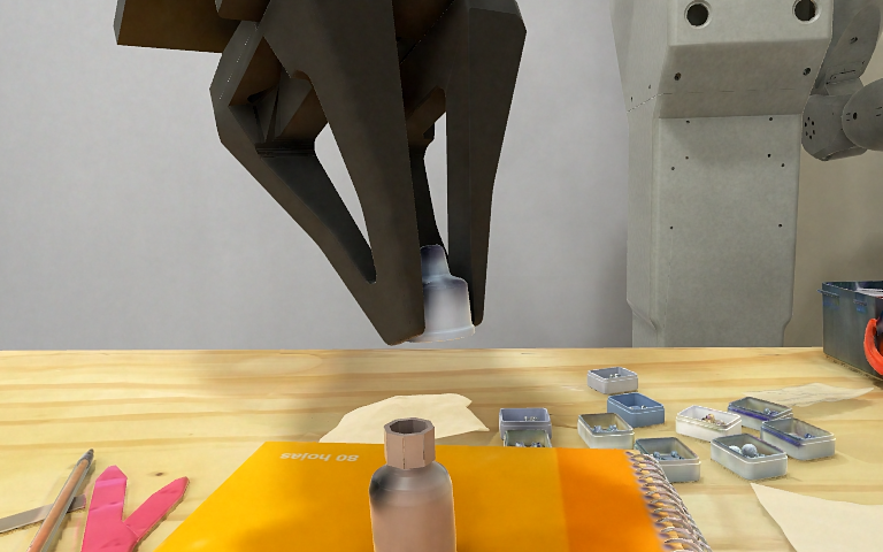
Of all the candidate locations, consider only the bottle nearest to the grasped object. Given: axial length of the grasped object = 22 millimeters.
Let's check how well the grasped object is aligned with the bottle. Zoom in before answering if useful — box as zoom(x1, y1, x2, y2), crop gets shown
zoom(320, 220, 590, 490)
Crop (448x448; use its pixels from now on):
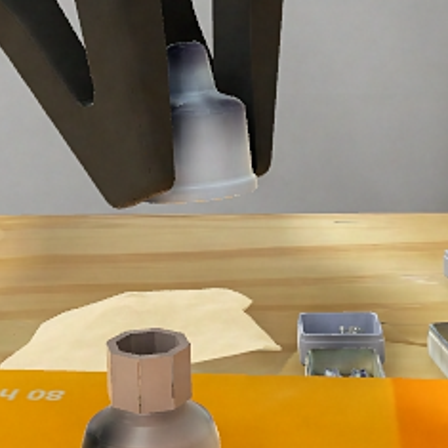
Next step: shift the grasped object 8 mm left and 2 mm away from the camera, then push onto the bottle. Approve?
No. Swing the grasped object's rear end 5° right and 6° toward the camera, pivoting on its lower end. Then make that move, and push it straight on.
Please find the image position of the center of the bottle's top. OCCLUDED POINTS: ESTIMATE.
(148, 343)
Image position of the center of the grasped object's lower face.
(199, 194)
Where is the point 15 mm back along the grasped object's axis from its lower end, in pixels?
(188, 91)
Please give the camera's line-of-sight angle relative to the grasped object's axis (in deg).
83°
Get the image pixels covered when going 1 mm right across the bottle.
6.7
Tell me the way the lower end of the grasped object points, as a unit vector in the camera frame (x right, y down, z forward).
[0.11, 0.99, 0.03]
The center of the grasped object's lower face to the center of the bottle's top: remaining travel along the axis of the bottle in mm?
23 mm
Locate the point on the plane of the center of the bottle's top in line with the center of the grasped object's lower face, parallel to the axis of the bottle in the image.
(203, 346)
